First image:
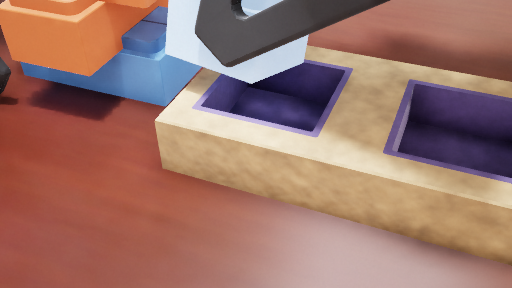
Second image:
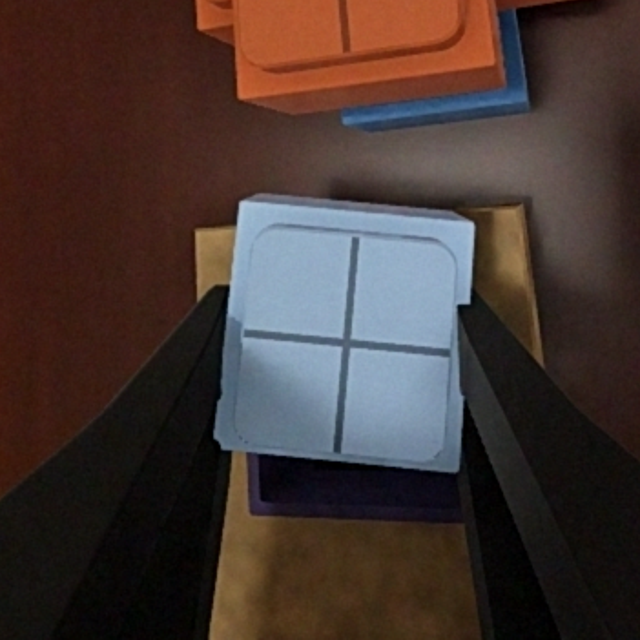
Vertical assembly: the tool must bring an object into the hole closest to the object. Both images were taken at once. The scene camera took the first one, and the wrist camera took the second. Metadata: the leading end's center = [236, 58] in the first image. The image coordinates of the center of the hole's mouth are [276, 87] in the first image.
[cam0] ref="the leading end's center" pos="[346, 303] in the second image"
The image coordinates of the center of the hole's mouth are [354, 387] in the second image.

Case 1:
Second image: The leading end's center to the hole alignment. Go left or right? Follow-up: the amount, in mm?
left, 0.6 mm
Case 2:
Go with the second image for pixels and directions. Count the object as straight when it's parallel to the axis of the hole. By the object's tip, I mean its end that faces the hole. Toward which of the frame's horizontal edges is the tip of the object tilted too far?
Toward the top edge
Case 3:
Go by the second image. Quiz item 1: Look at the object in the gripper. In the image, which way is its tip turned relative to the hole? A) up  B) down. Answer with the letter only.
A
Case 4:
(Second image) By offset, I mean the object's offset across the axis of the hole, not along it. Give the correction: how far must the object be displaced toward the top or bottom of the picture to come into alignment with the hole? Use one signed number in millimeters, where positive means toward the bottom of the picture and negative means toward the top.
+14.0 mm
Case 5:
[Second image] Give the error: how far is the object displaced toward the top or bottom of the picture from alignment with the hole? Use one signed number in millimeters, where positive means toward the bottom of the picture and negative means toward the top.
-14.0 mm
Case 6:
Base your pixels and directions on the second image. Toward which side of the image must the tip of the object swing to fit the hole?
Right
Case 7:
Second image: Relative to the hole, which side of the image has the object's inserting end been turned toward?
Left
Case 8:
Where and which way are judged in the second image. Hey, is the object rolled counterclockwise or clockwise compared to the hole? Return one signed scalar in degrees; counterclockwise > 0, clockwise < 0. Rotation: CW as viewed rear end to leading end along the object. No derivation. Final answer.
-10
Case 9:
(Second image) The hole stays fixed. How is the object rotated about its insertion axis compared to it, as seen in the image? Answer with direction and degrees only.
clockwise 10 degrees
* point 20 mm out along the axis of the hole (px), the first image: [276, 28]
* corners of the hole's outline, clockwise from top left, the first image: [247, 51], [346, 70], [312, 132], [200, 106]
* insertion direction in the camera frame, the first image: [0.02, 0.78, 0.63]
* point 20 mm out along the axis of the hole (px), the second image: [316, 426]
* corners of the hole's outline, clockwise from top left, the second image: [249, 281], [450, 270], [475, 509], [260, 502]
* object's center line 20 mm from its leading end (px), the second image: [346, 335]
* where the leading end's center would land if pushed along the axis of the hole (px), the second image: [357, 297]
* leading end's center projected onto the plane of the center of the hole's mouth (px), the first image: [237, 76]
